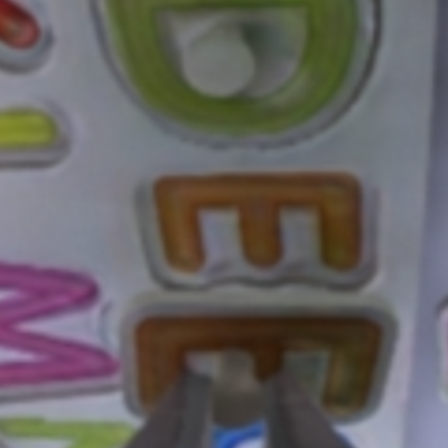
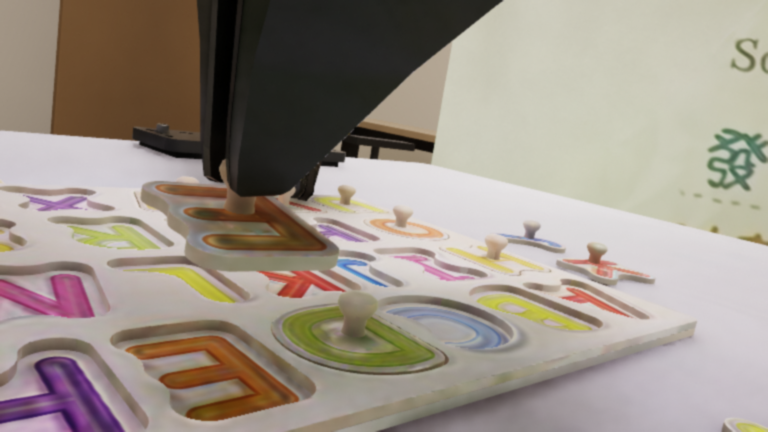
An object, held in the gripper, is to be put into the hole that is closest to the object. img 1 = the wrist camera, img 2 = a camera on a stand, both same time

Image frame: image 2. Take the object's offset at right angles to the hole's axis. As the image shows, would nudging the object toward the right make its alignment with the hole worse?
Yes
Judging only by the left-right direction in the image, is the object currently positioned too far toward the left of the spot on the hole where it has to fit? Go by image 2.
No
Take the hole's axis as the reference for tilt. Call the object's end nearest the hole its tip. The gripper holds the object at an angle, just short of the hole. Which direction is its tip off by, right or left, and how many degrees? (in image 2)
Left, 3 degrees
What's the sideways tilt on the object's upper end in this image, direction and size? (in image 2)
Right, 3°
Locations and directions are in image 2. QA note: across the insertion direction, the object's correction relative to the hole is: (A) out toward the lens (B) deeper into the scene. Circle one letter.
B
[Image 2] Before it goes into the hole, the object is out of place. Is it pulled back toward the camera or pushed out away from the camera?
Pulled back
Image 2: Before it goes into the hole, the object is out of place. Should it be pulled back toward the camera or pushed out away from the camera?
Pushed out
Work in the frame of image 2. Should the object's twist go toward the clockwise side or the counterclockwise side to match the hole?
counterclockwise
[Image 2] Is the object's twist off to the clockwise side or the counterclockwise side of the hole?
clockwise
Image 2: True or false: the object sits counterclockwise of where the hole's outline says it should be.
False.
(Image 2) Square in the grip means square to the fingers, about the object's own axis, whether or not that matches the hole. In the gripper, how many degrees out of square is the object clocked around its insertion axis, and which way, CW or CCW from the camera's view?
2° CW
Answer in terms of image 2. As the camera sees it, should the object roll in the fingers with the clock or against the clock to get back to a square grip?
against the clock
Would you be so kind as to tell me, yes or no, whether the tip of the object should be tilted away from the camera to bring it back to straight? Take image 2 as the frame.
No
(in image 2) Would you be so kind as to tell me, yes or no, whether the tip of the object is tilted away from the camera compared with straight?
Yes
